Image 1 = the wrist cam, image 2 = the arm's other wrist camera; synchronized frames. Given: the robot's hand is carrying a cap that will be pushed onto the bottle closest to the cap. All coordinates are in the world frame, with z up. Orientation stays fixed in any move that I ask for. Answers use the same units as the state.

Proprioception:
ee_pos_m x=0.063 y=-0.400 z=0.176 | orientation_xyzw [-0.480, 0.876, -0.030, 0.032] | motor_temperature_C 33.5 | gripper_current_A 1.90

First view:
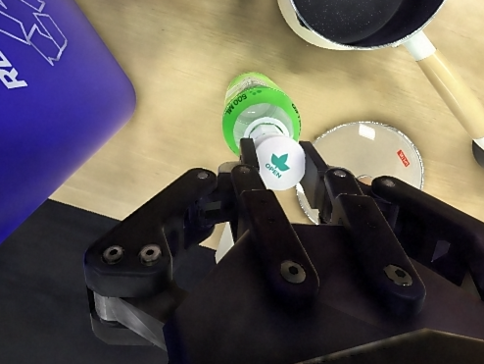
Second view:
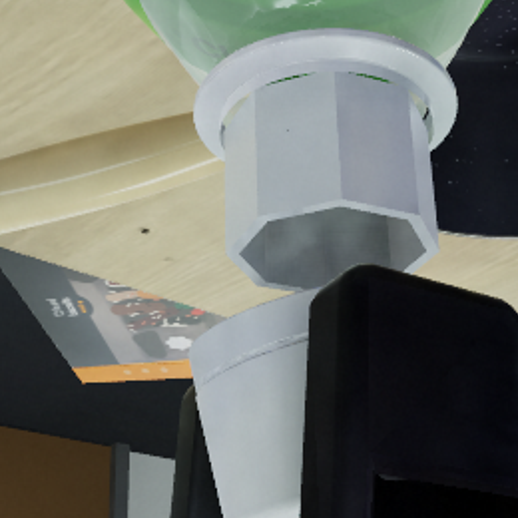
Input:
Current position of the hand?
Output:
x=0.063 y=-0.400 z=0.176
